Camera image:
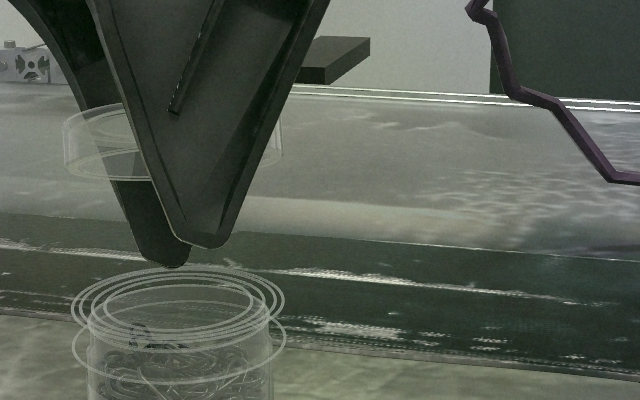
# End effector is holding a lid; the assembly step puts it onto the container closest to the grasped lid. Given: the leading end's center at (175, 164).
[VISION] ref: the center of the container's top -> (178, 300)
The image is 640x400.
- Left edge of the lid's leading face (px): (64, 170)
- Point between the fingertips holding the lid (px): (150, 243)
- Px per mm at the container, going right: 3.6
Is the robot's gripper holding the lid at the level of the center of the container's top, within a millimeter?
No
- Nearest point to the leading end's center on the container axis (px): (174, 162)
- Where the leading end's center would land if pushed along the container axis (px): (180, 302)
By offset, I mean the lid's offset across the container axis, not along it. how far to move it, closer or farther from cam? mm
farther, 2 mm
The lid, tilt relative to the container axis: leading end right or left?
Right
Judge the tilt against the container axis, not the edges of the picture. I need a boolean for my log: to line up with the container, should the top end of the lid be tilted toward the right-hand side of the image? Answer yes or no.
yes
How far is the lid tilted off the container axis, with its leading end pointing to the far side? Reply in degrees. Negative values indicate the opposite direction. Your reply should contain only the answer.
-23.0
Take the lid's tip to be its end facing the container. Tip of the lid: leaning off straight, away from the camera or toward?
Toward
